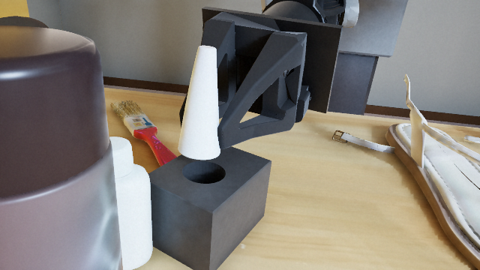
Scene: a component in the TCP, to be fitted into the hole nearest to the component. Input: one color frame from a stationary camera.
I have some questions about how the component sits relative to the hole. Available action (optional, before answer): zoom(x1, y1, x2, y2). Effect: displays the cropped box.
zoom(140, 10, 330, 200)
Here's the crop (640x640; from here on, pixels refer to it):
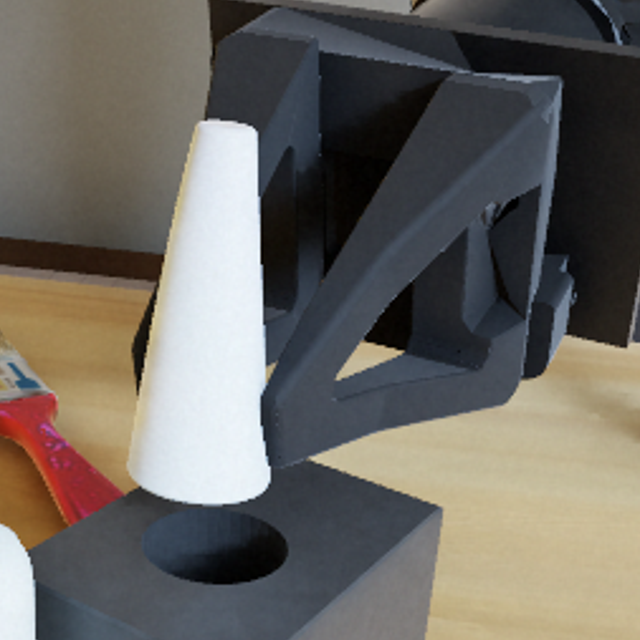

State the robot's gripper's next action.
Swing the component's tail end 2.2° left and 4.0° toward the camera, pivoting on its leading end. Shift the component 3.1 mm right and 5.2 mm toward the camera. Then push it straight in.

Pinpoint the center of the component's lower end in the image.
(198, 476)

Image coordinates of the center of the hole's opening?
(215, 544)

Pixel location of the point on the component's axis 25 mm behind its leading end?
(210, 330)

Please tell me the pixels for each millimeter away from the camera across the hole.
3.3

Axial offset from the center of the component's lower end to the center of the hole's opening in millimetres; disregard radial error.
9.8 mm

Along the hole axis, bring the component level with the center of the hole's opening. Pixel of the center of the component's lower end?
(196, 527)

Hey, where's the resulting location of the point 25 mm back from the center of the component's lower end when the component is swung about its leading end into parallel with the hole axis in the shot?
(203, 334)
